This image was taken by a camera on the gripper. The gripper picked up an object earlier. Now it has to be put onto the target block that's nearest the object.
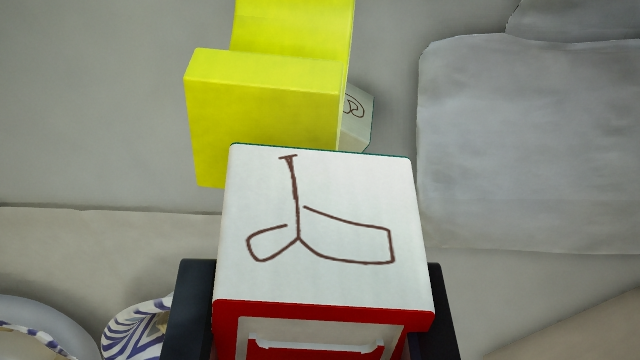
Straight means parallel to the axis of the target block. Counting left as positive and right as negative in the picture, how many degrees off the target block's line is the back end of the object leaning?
-8°

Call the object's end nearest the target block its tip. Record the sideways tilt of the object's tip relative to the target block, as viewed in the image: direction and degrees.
Left, 8°

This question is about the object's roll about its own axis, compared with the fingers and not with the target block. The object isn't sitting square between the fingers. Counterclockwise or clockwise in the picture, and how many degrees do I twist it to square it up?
Counterclockwise, 6°

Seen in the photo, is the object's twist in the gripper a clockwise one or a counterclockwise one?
It's a clockwise twist.

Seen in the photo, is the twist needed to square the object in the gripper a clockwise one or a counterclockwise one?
It's a counterclockwise twist.

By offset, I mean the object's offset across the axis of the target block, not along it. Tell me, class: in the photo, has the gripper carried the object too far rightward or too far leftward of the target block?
It has carried it too far rightward.

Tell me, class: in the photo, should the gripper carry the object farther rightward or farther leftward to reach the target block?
It should carry it farther leftward.

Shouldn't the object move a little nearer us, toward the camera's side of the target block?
No

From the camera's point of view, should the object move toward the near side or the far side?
Toward the far side.

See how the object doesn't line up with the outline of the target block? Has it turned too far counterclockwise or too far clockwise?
clockwise
